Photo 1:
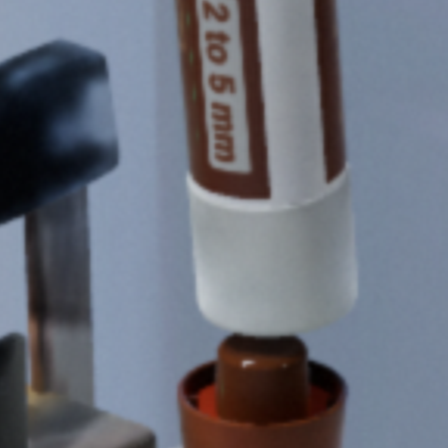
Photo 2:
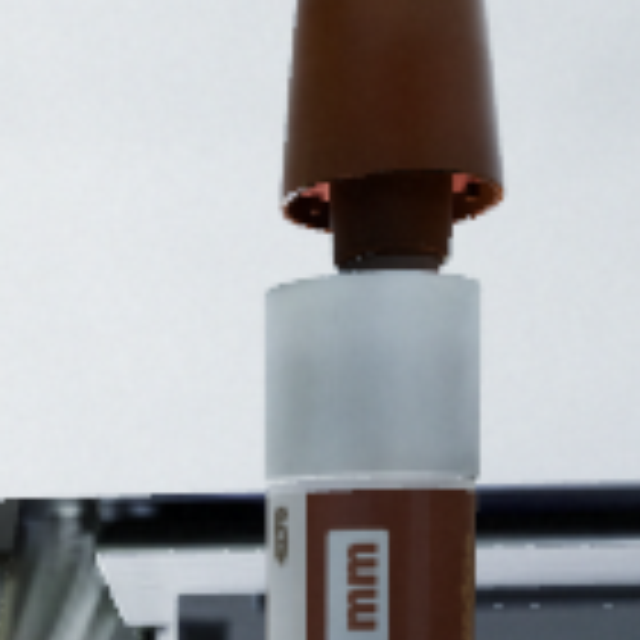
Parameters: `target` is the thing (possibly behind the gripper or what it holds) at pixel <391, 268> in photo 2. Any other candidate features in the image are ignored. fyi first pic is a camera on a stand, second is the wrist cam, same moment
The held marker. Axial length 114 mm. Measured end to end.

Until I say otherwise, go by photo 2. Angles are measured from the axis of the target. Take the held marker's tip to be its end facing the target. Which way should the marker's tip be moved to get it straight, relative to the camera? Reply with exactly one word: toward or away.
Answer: away
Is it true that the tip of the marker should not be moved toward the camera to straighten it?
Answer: Yes
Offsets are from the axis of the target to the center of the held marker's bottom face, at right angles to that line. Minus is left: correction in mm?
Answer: 1.7 mm
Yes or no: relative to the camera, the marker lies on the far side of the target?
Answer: No
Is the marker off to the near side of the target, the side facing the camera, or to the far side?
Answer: near
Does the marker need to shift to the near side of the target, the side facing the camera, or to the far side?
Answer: far
